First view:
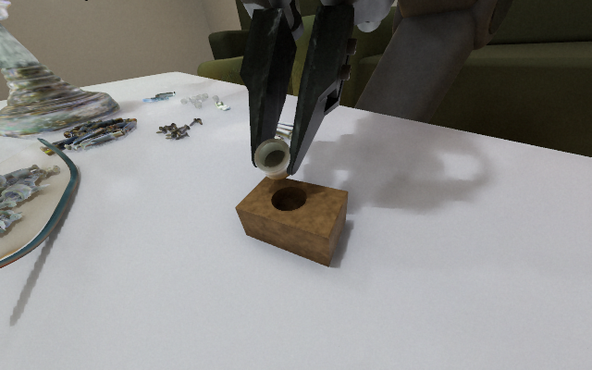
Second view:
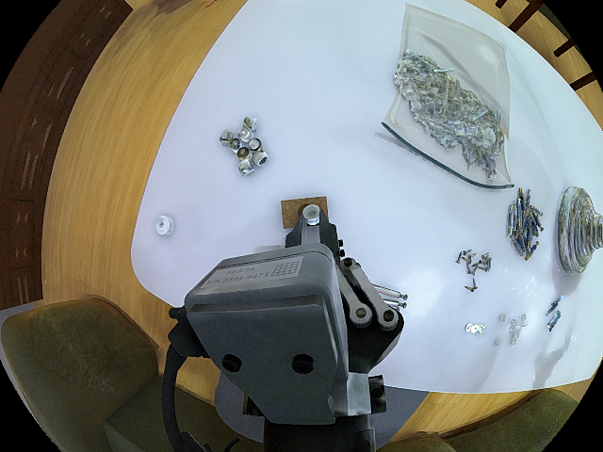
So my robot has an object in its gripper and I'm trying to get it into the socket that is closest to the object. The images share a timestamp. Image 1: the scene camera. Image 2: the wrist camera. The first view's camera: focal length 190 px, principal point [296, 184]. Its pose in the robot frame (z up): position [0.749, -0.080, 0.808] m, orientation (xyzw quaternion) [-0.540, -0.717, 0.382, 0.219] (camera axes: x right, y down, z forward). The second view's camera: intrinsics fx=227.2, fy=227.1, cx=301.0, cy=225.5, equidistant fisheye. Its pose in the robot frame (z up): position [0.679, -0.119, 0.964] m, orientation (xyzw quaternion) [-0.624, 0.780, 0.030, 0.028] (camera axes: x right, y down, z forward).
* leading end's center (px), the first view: [279, 166]
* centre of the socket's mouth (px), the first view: [288, 198]
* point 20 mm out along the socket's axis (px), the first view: [282, 159]
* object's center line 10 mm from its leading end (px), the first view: [272, 156]
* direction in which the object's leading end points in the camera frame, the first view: [0.20, 0.30, 0.93]
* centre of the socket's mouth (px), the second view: [306, 212]
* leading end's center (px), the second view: [313, 218]
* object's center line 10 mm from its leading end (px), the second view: [311, 212]
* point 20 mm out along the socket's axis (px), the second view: [304, 211]
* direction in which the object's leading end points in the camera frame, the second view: [0.25, 0.52, 0.82]
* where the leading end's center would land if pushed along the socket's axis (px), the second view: [314, 219]
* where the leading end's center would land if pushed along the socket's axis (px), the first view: [283, 185]
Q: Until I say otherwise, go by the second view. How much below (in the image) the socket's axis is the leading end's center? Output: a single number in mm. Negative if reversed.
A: +6
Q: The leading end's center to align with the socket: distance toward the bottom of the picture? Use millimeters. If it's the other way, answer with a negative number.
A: -6
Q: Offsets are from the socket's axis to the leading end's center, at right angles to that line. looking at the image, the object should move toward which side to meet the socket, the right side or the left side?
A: the left side
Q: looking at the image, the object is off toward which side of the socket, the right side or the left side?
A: the right side
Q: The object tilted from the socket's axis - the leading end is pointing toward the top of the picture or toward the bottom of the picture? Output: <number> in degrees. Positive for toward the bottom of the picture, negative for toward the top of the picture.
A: +32
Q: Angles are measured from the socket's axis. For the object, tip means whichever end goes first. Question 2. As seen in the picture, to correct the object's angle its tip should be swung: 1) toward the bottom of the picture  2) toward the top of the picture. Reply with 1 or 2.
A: 2
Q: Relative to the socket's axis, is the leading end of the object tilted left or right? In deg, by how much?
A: 11° right
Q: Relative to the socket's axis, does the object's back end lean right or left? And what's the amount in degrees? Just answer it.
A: 11° left
